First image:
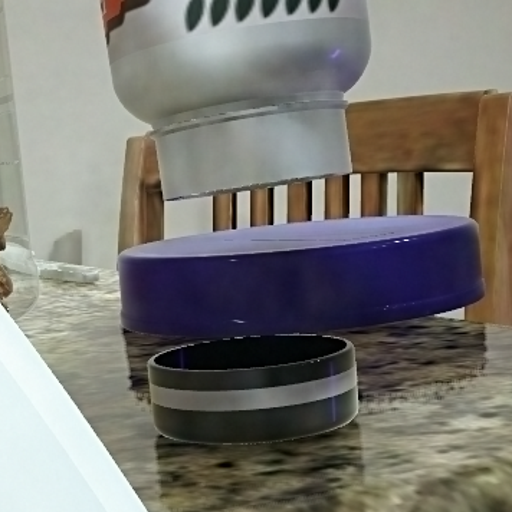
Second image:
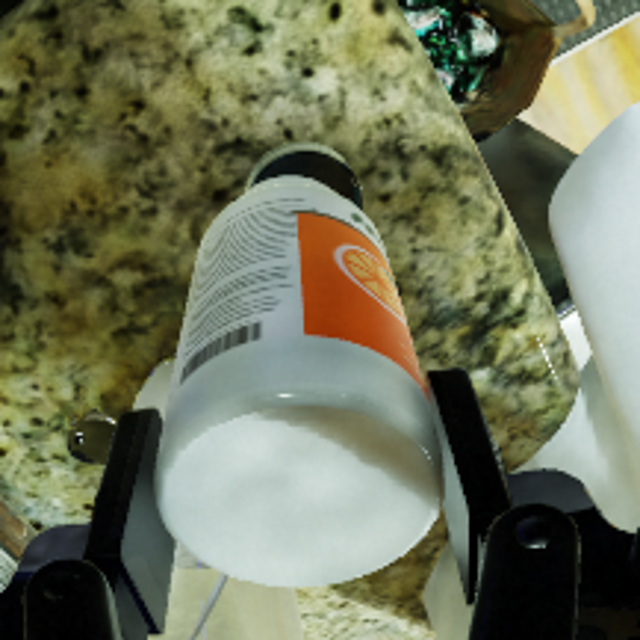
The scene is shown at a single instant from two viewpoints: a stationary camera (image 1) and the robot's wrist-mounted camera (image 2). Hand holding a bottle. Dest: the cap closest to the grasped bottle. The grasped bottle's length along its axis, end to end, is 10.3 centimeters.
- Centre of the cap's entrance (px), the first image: x=249, y=351
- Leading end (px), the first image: x=257, y=186
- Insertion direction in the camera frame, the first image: [0.11, 0.98, 0.14]
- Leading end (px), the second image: x=290, y=235
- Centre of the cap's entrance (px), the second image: x=305, y=208
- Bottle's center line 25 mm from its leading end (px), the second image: x=291, y=277
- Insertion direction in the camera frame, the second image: [-0.08, -0.46, 0.88]
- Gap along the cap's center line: 31 mm
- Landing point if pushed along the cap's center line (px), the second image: x=282, y=198
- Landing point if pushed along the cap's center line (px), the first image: x=270, y=343

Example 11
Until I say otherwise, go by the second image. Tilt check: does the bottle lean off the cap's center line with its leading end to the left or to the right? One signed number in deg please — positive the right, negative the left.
4

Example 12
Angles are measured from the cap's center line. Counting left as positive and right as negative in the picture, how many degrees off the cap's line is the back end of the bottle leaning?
4°

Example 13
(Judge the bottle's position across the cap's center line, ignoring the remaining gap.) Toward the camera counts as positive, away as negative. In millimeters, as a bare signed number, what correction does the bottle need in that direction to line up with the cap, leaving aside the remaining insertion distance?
-5

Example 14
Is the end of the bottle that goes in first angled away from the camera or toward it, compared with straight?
toward

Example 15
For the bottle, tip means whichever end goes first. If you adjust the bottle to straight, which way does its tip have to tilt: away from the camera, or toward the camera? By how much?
Away from the camera, 2 degrees

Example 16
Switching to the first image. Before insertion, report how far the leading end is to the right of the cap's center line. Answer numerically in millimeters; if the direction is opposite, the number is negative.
4

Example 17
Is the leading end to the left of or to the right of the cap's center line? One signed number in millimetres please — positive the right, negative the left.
4

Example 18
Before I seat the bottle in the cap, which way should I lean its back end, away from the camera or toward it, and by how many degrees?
Toward the camera, by 4 degrees.

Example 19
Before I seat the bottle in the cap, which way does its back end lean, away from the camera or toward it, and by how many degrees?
Away from the camera, by 4 degrees.
